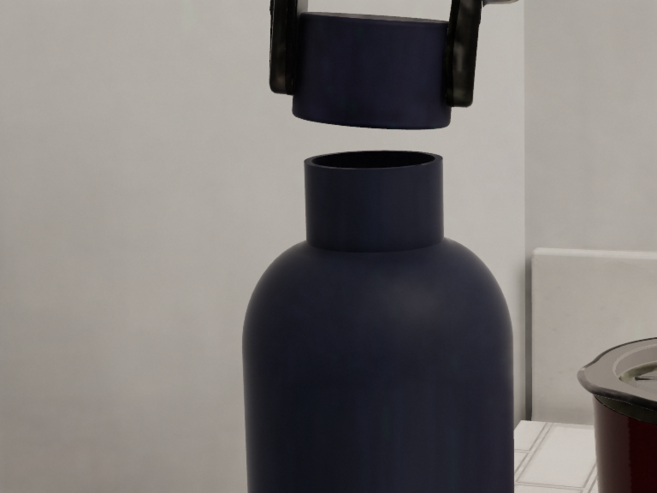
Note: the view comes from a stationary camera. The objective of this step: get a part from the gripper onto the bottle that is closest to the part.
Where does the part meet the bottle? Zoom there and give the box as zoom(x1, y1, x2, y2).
zoom(280, 0, 500, 220)
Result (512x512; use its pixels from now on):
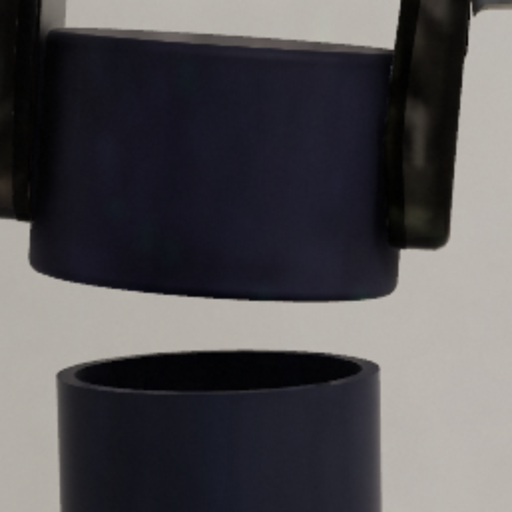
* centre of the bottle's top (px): (217, 370)
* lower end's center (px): (212, 281)
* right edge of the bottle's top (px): (381, 366)
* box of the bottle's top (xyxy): [54, 349, 381, 393]
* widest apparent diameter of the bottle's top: 327 px
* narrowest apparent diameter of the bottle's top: 44 px
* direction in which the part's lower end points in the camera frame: [-0.06, 0.98, 0.17]
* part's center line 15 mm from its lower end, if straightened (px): (209, 150)
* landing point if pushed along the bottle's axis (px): (213, 358)
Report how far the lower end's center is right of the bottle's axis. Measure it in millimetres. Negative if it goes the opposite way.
-0.4
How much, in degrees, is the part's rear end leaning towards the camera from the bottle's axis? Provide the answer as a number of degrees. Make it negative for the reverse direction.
-1
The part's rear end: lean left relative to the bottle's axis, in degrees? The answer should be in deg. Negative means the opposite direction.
-5
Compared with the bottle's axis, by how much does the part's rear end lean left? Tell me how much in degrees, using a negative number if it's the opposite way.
-5
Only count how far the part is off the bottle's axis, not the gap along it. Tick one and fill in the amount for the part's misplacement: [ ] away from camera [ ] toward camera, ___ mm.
Away from camera, 10.3 mm
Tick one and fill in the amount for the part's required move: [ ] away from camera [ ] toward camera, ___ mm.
Toward camera, 10.3 mm
